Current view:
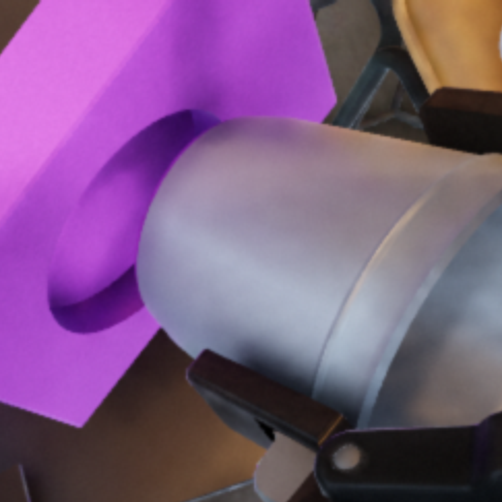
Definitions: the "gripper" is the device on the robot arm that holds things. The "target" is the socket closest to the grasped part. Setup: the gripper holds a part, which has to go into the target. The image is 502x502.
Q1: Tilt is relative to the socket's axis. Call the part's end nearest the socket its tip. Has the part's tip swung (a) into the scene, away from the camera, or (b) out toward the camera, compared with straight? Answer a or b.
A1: a

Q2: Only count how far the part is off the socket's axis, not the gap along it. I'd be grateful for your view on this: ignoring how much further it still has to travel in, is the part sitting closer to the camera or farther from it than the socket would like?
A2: farther

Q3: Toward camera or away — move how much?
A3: 8 mm toward the camera.

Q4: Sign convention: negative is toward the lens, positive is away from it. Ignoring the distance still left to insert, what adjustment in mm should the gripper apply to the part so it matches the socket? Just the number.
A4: -8

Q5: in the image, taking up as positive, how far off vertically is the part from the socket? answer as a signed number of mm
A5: +11 mm

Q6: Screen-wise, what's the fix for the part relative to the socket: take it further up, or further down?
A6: Take it further down on the screen.

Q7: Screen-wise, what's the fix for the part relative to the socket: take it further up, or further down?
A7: Take it further down on the screen.

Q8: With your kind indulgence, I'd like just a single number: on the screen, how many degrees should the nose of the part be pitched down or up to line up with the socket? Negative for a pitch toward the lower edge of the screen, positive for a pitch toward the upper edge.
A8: +6°
